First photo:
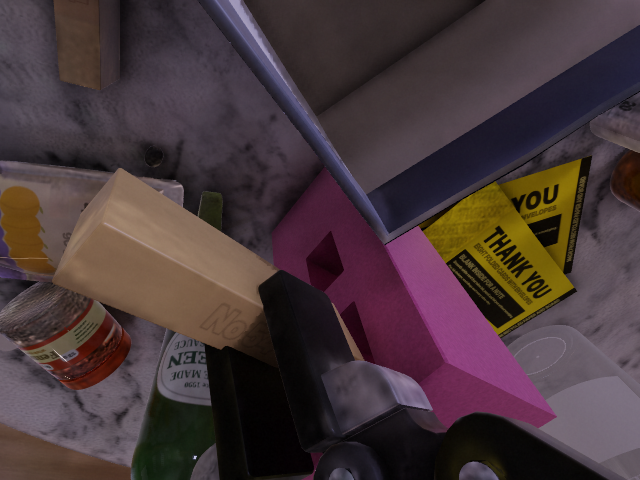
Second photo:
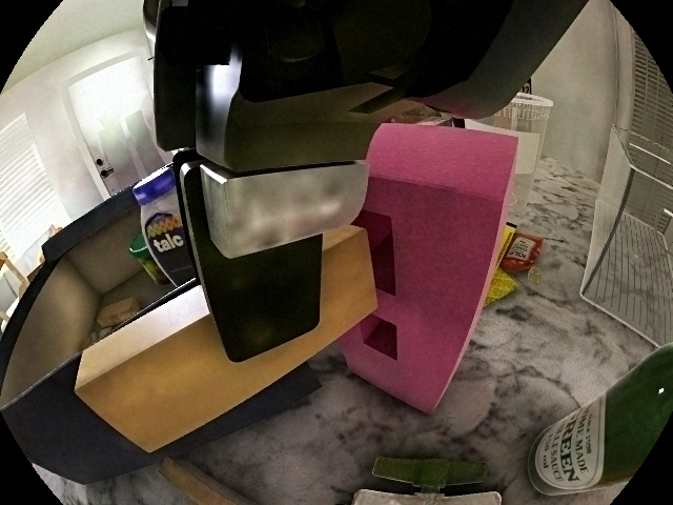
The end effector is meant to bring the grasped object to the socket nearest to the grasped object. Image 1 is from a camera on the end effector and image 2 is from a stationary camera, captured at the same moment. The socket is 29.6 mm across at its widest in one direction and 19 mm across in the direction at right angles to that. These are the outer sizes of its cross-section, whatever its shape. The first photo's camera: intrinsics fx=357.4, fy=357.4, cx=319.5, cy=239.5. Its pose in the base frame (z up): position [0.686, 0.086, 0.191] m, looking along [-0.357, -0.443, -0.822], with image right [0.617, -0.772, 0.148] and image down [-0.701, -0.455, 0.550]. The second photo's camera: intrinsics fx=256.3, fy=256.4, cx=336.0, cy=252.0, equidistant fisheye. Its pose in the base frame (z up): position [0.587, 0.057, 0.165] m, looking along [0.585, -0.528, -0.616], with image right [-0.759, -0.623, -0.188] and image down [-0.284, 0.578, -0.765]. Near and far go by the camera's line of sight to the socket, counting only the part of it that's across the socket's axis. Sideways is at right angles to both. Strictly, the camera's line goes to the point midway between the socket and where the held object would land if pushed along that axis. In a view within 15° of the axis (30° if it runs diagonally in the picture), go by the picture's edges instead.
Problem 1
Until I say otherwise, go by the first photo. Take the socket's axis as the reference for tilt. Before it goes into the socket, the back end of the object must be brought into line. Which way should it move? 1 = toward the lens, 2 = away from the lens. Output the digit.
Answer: 2
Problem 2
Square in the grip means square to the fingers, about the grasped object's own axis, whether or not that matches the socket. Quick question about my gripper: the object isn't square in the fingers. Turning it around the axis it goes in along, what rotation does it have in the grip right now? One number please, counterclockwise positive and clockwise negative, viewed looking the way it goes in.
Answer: 9.2°
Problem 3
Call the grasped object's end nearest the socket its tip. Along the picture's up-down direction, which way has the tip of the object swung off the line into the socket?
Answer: Downward
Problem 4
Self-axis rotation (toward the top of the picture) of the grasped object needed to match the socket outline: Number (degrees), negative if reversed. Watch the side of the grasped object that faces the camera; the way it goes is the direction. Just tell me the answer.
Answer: -7.9
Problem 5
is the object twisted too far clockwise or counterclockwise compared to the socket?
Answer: counterclockwise
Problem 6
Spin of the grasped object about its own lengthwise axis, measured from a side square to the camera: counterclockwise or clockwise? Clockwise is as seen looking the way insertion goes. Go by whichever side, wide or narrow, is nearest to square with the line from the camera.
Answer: Clockwise
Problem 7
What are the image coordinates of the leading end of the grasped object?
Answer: [332, 345]
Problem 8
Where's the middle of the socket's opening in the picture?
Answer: [345, 350]
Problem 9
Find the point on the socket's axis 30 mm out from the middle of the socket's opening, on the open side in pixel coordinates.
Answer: [267, 317]
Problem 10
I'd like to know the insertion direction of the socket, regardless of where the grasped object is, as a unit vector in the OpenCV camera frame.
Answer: [0.77, 0.45, 0.44]
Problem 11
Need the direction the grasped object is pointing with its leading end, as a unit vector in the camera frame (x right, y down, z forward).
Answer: [0.64, 0.50, 0.59]
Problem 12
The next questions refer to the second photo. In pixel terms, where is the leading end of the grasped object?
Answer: [355, 263]
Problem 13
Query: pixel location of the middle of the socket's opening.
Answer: [366, 252]
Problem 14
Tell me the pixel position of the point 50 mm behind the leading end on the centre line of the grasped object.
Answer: [192, 361]
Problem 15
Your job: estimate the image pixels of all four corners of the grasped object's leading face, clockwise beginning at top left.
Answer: [330, 218], [367, 228], [378, 307], [346, 290]
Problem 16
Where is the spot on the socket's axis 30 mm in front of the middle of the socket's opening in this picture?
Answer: [295, 324]
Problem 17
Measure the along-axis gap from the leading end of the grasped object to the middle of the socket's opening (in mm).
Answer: 5.6 mm
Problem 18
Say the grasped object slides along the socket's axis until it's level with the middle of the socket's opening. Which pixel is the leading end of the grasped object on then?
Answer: [366, 252]
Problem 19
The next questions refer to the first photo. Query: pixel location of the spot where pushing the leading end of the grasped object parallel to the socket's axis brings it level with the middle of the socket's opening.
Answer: [345, 350]
